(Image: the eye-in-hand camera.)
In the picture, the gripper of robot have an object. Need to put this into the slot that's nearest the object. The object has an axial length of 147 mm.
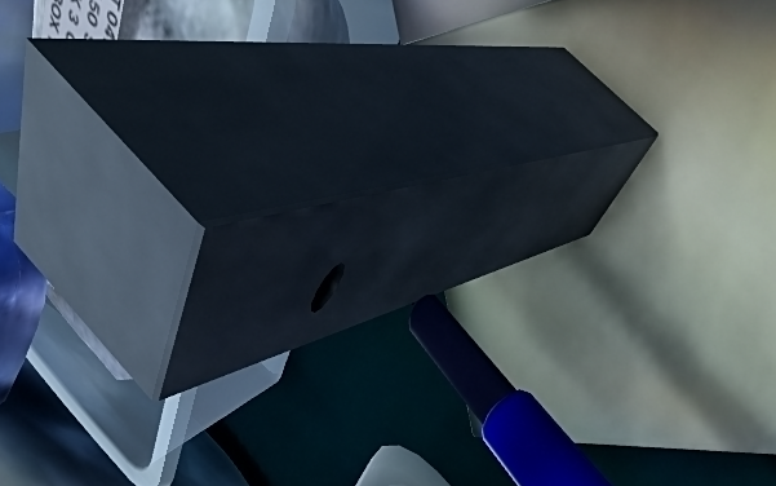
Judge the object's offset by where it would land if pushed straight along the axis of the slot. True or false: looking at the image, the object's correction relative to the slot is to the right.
False
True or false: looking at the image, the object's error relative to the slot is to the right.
True
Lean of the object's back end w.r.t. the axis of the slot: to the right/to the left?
left
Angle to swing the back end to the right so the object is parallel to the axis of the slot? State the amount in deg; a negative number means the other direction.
+5
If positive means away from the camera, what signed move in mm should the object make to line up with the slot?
-6.7 mm
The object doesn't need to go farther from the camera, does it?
No, it doesn't.
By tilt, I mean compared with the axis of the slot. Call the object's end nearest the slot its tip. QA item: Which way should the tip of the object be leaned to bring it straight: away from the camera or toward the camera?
The tip should be leaned 6° toward the camera.
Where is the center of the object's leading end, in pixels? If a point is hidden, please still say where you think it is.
(414, 302)
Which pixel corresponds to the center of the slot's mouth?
(327, 288)
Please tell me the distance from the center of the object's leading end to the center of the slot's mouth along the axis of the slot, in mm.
6.8 mm
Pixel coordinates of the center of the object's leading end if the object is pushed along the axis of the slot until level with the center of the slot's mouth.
(381, 269)
